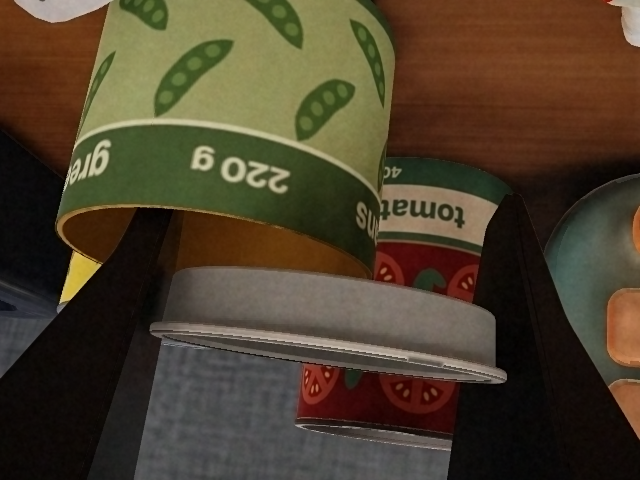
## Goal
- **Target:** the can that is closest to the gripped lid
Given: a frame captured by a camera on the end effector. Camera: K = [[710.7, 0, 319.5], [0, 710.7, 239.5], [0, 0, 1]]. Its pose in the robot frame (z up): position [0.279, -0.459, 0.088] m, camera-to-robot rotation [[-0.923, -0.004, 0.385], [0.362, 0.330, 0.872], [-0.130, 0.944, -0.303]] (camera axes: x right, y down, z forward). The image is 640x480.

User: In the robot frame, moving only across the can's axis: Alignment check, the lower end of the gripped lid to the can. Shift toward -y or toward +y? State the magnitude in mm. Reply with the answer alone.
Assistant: -y, 0.3 mm
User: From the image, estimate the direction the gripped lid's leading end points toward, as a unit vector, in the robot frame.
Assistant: [-0.04, -0.09, -1.00]
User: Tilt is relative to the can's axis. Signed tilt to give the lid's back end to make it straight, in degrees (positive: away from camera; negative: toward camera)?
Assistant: -6°
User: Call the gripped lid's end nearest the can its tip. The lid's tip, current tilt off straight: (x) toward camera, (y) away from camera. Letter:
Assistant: x
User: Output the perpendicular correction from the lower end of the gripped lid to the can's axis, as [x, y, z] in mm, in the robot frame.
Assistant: [25.8, -0.3, 0.0]
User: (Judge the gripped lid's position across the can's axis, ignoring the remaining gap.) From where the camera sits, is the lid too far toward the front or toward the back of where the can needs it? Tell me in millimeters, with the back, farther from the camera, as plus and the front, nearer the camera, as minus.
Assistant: -11.5 mm
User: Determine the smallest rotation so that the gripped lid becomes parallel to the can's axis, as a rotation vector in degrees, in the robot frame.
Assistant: [5, -2, 0]
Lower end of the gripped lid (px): (332, 300)
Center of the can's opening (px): (217, 262)
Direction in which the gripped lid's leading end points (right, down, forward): [0.13, -0.97, 0.21]
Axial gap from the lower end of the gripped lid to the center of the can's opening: 6.7 mm
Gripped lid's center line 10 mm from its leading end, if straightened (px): (325, 353)
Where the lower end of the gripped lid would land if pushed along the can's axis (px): (337, 265)
